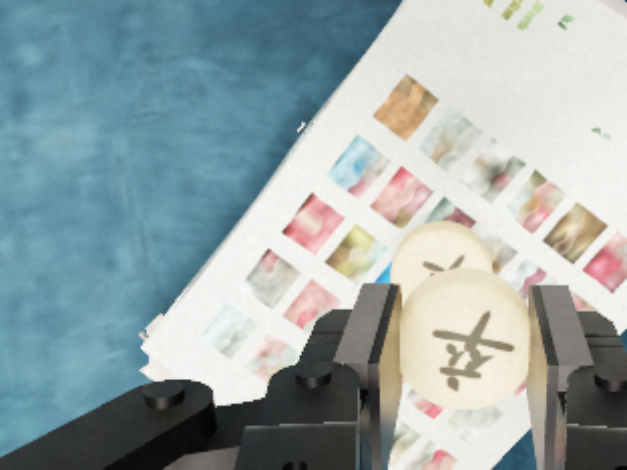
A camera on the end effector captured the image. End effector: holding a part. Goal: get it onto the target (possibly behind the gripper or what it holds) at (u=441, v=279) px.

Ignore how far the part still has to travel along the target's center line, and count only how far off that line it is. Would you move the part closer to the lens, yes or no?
No
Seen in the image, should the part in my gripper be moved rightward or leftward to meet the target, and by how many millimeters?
Leftward, 6 mm
